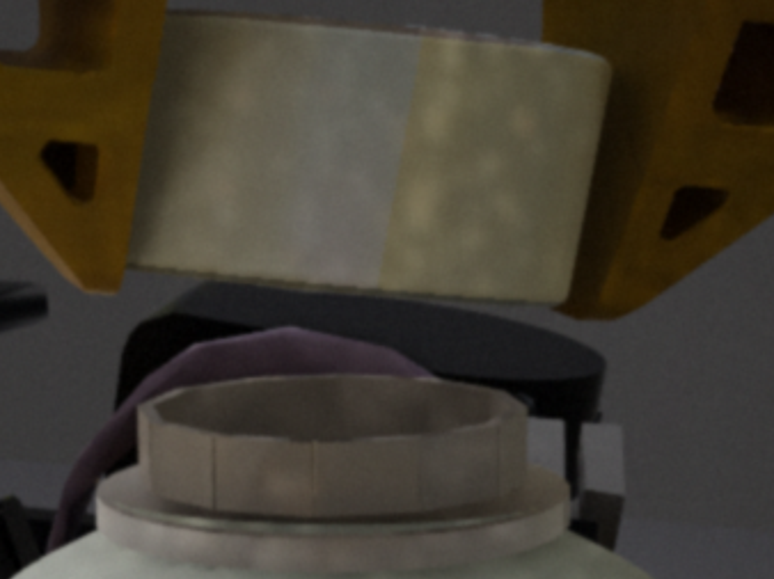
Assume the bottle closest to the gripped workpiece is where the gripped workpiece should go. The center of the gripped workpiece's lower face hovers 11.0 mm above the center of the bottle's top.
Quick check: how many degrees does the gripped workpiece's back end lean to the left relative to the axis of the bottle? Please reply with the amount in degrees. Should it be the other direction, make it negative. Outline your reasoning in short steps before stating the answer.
Bottom at (327, 288)
20 mm back along its center line: (352, 71)
If it were straight, that would be at (325, 70)
The difference has a component of 26.8 px to the right
At about 11.0 px/mm, that's 26.8 / 11.0 = 2.4 mm
Its back end leans asin(2.4 / 20) = 7° that way, so its bottom points to the left
Answer: -7
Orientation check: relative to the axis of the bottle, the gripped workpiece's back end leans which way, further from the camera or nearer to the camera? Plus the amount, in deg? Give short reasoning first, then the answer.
If it were straight, the gripped workpiece would be seen about 82° from end-on
It's seen about 89° from end-on
Its back end leans 89 - 82 = 7° further from the camera, so its bottom points nearer to the camera
Answer: Further, 7°
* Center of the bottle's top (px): (327, 406)
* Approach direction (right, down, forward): [0.03, 0.97, 0.22]
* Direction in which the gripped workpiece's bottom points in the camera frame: [-0.11, 0.99, 0.12]
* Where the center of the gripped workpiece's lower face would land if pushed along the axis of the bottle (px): (327, 405)
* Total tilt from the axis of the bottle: 10°
